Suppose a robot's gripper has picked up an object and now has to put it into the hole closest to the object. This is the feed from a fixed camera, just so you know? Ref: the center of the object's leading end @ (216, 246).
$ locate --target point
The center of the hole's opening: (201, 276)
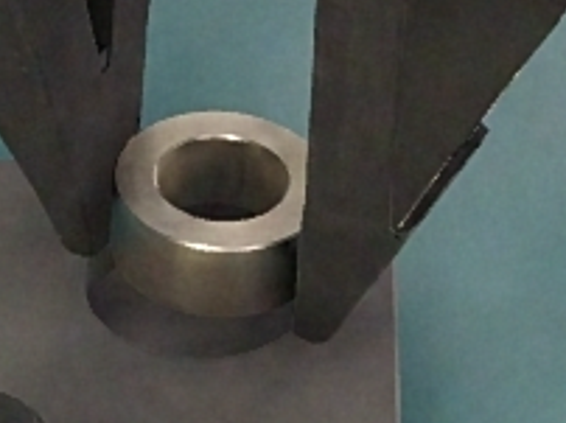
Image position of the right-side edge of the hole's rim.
(320, 271)

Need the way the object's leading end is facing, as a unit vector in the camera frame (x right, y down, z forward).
[-0.03, 0.81, 0.59]

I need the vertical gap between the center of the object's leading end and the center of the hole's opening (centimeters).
0.56 cm

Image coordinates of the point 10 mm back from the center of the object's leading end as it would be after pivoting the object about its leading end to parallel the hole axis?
(214, 180)

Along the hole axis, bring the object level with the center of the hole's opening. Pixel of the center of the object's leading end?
(218, 281)

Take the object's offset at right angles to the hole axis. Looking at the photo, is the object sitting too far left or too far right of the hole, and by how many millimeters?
Too far right, 1.9 mm

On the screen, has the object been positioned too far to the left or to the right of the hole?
It has been positioned too far to the right.

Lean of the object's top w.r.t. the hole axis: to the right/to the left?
Right

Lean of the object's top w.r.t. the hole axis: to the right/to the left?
Right

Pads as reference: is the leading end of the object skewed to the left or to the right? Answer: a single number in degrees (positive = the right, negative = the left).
0
